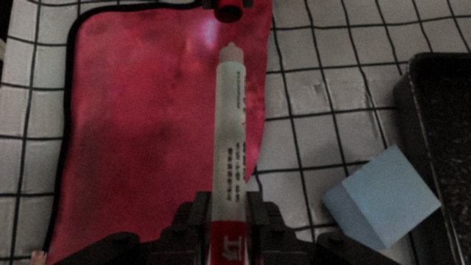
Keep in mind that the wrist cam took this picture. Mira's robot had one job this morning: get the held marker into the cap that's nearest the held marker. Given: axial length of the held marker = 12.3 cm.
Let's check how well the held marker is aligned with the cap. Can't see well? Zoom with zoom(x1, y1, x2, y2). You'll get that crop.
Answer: zoom(170, 0, 330, 160)
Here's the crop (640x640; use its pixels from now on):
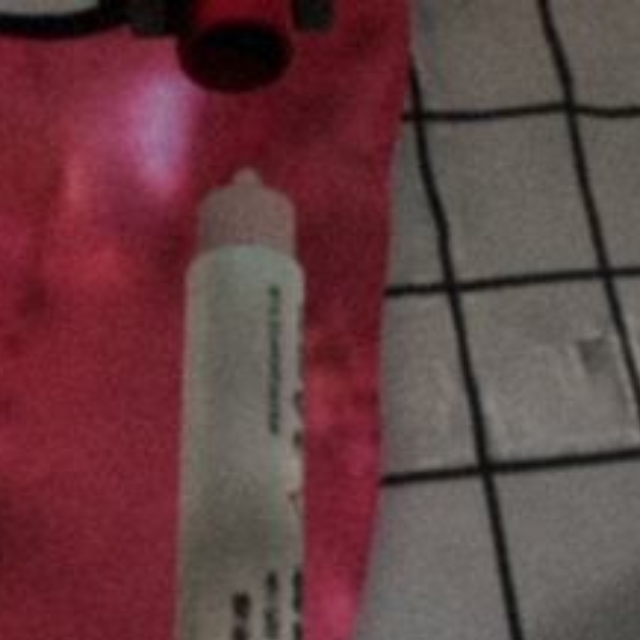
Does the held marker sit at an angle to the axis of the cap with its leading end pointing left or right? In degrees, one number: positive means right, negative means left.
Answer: 5
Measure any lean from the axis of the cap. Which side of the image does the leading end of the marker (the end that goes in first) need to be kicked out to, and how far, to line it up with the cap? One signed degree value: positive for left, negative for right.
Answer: 5°
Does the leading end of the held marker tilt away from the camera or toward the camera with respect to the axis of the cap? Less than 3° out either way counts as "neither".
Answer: neither
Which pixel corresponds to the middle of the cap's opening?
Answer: (237, 58)
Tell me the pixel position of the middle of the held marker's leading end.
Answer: (247, 171)
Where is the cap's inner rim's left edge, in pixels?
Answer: (186, 62)
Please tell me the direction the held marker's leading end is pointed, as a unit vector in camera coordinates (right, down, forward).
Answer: [0.01, -0.95, 0.32]
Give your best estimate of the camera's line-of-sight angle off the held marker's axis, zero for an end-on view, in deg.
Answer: 56°
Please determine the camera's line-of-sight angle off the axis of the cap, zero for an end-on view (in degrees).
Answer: 51°
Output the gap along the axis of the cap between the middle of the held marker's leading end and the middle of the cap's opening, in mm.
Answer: 19.0 mm
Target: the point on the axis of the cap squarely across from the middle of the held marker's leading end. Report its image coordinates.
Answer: (246, 174)
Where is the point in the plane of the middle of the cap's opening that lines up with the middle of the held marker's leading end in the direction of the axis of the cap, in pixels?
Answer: (237, 55)
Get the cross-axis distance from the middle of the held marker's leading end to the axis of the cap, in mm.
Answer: 0.6 mm
